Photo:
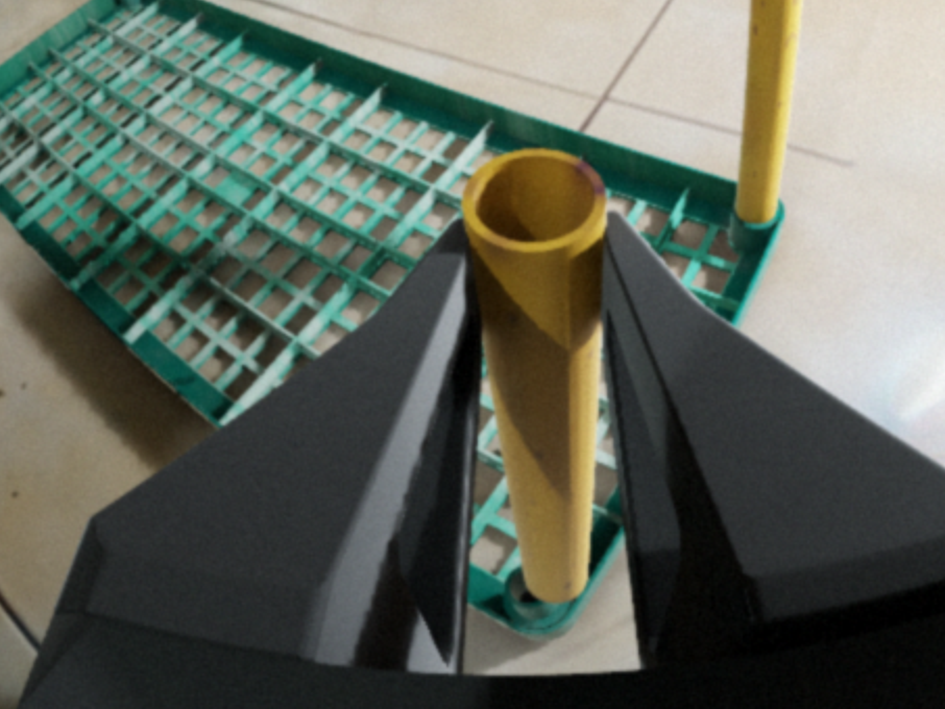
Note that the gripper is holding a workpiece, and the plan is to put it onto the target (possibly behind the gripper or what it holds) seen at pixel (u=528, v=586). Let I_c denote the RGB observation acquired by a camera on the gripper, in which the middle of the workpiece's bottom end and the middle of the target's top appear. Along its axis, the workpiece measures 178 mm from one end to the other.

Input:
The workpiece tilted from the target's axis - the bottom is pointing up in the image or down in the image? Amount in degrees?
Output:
Down, 3°

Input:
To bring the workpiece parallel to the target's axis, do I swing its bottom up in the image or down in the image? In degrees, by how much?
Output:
Up, 3°
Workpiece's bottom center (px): (555, 576)
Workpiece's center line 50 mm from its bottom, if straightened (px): (537, 537)

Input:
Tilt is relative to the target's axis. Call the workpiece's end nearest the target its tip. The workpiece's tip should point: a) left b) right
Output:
b

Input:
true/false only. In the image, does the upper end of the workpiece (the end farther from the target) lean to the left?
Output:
false
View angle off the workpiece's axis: 16°
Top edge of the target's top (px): (528, 564)

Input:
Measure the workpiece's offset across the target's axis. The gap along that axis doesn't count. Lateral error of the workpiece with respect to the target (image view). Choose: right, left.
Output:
Right

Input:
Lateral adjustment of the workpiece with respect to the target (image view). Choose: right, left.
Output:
Left
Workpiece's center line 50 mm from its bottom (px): (553, 526)
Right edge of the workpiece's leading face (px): (587, 575)
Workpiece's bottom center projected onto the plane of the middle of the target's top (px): (557, 578)
